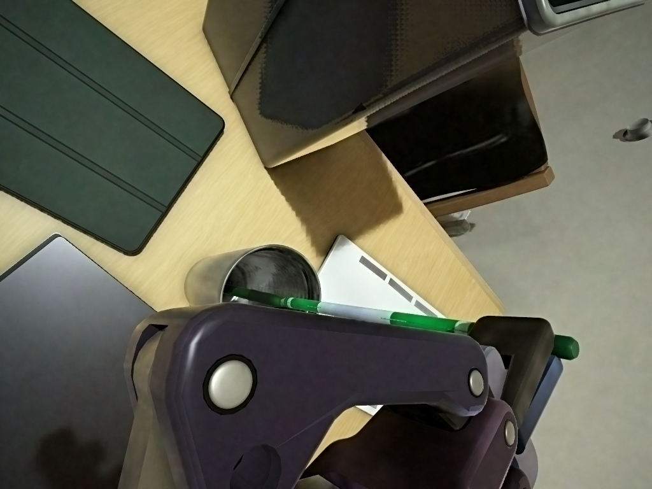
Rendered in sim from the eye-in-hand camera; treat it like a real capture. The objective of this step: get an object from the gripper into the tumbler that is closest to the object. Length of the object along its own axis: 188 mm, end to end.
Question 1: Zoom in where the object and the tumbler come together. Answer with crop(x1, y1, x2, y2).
crop(160, 210, 380, 430)
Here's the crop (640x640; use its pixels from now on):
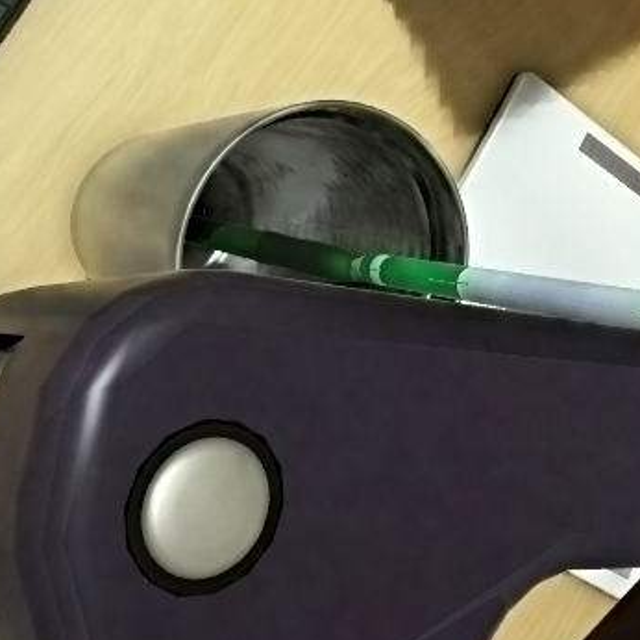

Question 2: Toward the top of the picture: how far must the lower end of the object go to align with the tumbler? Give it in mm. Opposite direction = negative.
0.6

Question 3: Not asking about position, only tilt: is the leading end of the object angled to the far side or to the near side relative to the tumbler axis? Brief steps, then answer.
If it were straight, the object would be seen about 24° from end-on
It's seen about 26° from end-on
Its rear end leans 26 - 24 = 2° to the far side, so its leading end points to the near side
Final answer: Near side

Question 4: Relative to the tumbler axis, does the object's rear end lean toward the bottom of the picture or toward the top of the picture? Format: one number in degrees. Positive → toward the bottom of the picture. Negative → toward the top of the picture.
-2

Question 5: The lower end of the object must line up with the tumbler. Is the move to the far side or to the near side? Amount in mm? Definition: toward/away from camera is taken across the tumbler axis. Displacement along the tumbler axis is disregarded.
Near side, 4.0 mm

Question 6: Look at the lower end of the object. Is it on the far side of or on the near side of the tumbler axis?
Far side

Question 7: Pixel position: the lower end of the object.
(350, 264)

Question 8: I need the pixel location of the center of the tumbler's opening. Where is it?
(333, 257)

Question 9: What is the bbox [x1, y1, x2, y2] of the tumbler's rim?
[182, 107, 463, 412]

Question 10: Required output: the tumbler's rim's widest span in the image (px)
309 px

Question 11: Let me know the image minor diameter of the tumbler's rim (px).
277 px

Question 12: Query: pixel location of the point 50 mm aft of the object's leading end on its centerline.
(455, 281)

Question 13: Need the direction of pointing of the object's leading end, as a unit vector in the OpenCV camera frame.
[-0.55, 0.06, 0.83]

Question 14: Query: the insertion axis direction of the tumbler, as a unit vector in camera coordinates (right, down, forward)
[-0.51, 0.04, 0.86]

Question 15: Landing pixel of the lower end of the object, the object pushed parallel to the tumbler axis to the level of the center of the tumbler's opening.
(347, 263)
